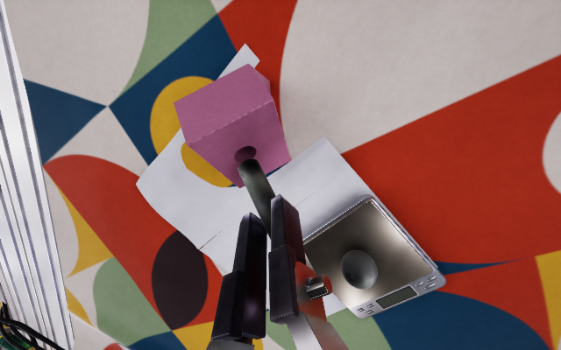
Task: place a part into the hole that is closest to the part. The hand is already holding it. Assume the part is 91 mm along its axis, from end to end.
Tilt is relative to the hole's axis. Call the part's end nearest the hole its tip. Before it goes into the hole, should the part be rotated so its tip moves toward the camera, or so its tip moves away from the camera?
It should be rotated so its tip moves away from the camera.
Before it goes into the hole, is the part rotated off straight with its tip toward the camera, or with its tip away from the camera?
It's rotated with its tip toward the camera.
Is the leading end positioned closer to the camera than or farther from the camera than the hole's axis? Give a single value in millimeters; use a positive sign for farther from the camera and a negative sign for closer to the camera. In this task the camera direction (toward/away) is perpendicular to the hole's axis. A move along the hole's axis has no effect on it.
2.9
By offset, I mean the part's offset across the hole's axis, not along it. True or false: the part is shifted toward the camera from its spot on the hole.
False
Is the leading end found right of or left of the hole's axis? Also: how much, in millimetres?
left, 1.8 mm
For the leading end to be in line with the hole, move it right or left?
right
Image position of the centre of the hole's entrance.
[245, 154]
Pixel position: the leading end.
[245, 161]
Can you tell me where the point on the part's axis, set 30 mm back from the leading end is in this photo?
[264, 198]
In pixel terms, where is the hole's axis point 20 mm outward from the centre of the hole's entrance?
[256, 177]
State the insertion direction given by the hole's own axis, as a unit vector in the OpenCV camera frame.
[-0.45, -0.78, 0.43]
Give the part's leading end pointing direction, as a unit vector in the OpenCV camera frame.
[-0.46, -0.86, 0.24]
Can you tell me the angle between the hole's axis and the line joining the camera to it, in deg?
54°
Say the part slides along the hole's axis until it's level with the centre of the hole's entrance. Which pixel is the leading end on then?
[244, 157]
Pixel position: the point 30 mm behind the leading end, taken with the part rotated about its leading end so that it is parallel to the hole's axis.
[263, 196]
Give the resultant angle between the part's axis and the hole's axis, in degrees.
12°
